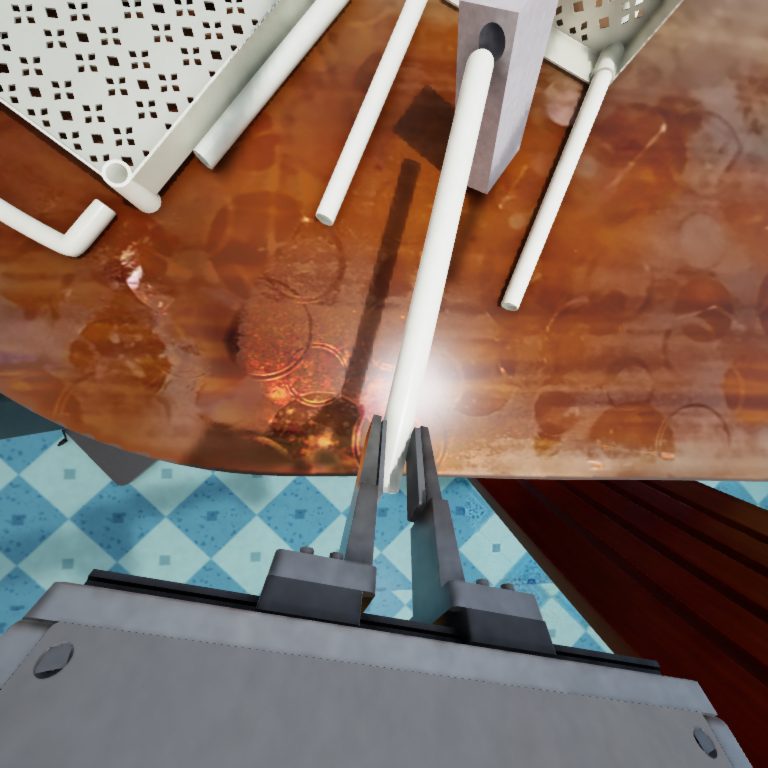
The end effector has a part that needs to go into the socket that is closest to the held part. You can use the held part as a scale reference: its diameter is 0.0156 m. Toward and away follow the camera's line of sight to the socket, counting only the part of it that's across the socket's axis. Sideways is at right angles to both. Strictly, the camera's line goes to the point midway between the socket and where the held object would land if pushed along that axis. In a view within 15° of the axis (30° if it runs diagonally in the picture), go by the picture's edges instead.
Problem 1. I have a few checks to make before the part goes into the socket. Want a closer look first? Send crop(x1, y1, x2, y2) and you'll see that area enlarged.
crop(360, 0, 550, 190)
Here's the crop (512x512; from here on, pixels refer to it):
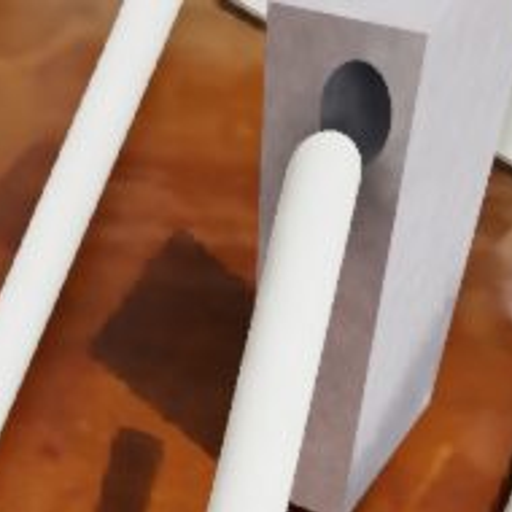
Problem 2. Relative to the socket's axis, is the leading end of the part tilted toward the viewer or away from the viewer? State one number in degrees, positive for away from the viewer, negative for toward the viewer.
11
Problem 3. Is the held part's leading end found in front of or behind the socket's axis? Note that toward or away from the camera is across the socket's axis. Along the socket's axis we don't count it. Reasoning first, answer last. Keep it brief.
Leading end at (323, 175), socket at (354, 116)
Gap along the axis ≈ 9.3 mm
Pushed straight in, it lands at (347, 143)
Its miss has a component of 21.9 px away from the viewer
Scale that way ≈ 5.31 px/mm
Offset = 21.9 / 5.31 = 4.1 mm
Answer: behind
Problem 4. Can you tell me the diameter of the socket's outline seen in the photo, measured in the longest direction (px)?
109
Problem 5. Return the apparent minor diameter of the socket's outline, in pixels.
72
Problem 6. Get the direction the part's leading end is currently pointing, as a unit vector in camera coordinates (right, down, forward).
[0.23, -0.97, 0.09]
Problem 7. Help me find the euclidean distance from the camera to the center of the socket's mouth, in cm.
25.9 cm
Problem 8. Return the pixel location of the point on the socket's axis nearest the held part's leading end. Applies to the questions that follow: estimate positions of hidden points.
(329, 150)
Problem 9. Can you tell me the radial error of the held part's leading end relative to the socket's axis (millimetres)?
4.6
